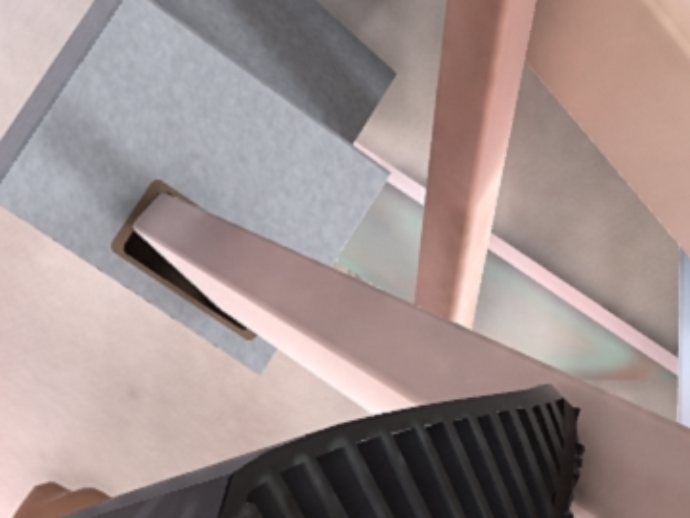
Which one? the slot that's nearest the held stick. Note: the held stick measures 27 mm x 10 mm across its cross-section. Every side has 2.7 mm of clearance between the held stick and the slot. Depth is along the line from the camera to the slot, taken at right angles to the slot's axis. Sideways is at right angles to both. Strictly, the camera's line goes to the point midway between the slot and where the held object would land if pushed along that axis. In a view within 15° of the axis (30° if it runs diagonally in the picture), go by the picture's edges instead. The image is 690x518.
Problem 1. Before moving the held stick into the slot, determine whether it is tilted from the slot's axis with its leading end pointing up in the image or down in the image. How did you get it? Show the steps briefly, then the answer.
Leading end at (193,251)
50 mm back along its center line: (259,289)
If it were straight, that would be at (264,282)
The difference has a component of 8.4 px down in the image
At about 5.76 px/mm, that's 8.4 / 5.76 = 1.5 mm
Its tail end leans asin(1.5 / 50) = 2° that way, so its leading end points up in the image
Answer: up

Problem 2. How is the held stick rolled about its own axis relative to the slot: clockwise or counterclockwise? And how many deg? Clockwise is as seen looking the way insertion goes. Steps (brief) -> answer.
Across its leading end, its midline runs from (177,269) to (209,233)
Matched to the slot, that would run from (180,271) to (207,231)
So it's rolled about 9° clockwise
Answer: 9° clockwise

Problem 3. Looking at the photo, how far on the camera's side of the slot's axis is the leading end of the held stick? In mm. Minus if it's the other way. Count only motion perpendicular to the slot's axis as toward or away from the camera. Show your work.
Leading end at (193,251), slot at (204,261)
Gap along the axis ≈ 1.3 mm
Pushed straight in, it lands at (192,250)
Its miss has a component of 15.2 px toward the camera
Scale that way ≈ 4.64 px/mm
Offset = 15.2 / 4.64 = 3.3 mm
Answer: 3.3

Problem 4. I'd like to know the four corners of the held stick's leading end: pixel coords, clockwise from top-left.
(163,190), (255,276), (223,311), (130,226)

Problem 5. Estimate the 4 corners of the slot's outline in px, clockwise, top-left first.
(161,187), (285,271), (245,332), (120,250)

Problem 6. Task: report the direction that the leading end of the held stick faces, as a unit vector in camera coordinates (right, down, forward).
[-0.25, -0.10, 0.96]

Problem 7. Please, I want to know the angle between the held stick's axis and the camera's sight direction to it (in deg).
15

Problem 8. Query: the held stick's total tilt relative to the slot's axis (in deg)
2
